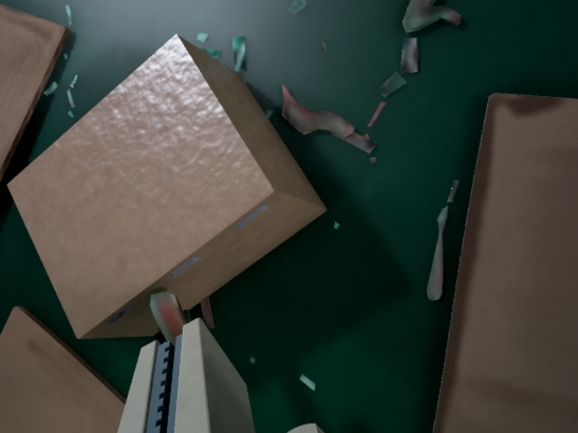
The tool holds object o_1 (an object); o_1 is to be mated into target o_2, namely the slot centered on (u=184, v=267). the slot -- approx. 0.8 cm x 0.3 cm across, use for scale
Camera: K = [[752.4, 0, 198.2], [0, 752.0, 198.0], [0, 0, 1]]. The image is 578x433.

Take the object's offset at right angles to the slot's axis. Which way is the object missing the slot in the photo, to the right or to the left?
It's missing it to the left.
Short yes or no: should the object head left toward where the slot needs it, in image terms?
No
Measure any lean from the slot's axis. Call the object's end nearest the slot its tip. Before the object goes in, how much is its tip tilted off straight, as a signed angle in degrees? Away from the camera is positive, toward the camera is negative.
-8°
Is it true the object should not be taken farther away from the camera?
Yes
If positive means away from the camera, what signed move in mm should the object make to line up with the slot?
-3 mm
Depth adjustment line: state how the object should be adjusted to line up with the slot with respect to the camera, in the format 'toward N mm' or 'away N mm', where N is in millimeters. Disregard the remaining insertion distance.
toward 3 mm
